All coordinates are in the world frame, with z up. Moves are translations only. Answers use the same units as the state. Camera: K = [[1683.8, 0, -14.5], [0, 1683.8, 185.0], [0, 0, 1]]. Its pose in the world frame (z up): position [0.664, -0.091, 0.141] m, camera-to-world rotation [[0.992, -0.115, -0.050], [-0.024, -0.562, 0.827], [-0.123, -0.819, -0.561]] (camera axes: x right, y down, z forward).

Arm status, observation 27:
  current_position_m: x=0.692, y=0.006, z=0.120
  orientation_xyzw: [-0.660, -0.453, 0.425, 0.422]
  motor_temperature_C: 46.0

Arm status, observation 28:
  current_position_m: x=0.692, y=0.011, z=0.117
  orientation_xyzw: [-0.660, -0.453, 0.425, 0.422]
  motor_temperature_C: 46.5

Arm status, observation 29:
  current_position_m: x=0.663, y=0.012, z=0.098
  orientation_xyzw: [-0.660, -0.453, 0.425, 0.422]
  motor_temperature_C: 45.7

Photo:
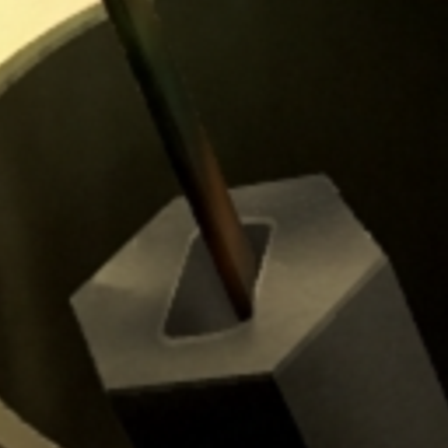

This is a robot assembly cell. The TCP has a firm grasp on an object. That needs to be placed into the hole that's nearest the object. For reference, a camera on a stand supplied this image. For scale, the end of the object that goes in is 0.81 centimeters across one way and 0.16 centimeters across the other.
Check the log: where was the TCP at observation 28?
x=0.692, y=0.011, z=0.117

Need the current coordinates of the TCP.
x=0.663, y=0.012, z=0.098
